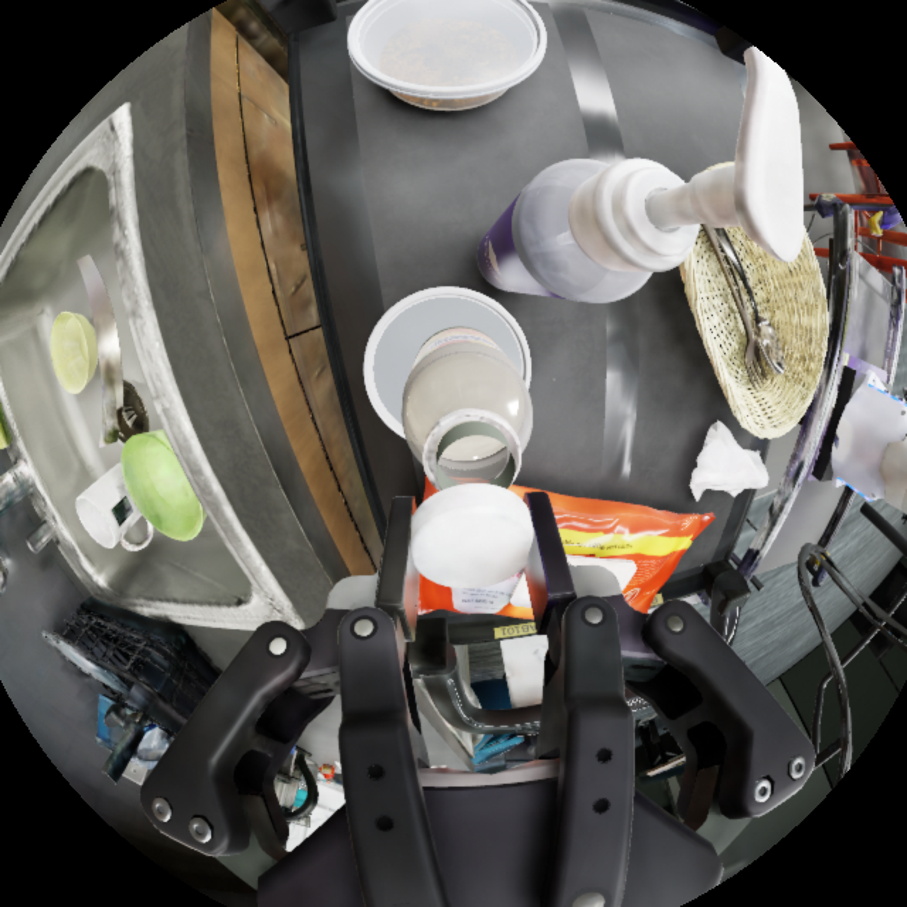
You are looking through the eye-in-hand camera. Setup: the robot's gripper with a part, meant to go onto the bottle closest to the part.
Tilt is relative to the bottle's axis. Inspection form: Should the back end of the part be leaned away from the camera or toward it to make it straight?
The back end should be leaned 8° toward the camera.
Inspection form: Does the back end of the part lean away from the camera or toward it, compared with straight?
The back end leans 8° away from the camera.
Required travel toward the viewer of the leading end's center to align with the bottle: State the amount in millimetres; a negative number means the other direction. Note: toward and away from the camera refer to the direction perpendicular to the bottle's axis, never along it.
6
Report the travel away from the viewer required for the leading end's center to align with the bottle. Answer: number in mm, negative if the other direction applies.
-6
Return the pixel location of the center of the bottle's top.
[472, 461]
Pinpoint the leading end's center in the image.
[471, 529]
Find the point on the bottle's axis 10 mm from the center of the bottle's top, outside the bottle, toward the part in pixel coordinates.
[474, 476]
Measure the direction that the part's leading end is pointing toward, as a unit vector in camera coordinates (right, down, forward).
[-0.06, -0.58, 0.81]
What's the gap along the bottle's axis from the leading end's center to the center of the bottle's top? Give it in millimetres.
29 mm
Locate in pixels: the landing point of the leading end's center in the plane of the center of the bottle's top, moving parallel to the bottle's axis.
[466, 477]
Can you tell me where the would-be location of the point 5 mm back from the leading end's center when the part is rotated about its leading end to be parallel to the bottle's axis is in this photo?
[472, 541]
